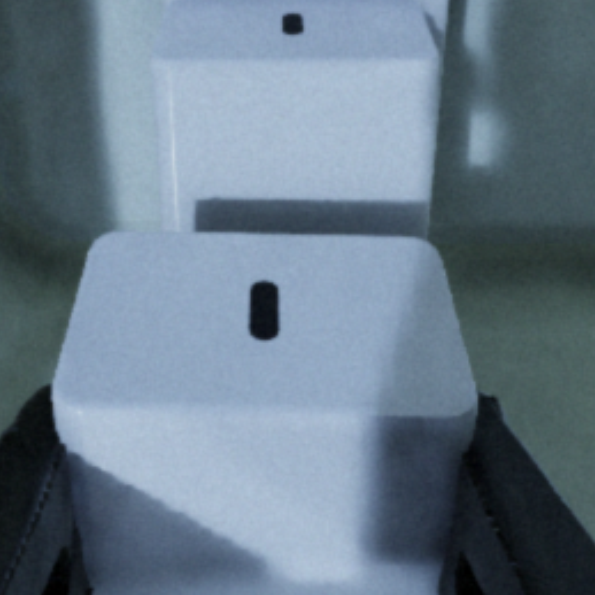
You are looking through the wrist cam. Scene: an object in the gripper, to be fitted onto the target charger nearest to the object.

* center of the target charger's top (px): (293, 195)
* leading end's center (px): (261, 366)
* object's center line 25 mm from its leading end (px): (260, 557)
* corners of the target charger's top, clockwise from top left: (152, 60), (437, 59), (419, 316), (169, 314)
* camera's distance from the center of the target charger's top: 13.3 cm
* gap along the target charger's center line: 24 mm
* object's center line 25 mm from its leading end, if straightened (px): (256, 547)
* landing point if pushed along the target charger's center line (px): (264, 252)
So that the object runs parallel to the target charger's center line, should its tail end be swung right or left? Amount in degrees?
left, 1°
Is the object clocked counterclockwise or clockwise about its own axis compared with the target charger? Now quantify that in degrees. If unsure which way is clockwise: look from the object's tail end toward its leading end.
clockwise, 2°
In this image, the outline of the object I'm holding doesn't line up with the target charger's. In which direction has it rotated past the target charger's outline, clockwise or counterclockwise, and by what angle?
Clockwise, 2°.
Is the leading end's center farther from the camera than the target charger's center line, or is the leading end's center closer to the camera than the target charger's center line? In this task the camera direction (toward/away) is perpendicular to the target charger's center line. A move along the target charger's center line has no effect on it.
farther
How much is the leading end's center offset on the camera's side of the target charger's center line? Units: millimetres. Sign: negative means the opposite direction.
-10
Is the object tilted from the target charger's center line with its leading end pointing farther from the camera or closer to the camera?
closer
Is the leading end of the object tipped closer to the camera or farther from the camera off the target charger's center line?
closer
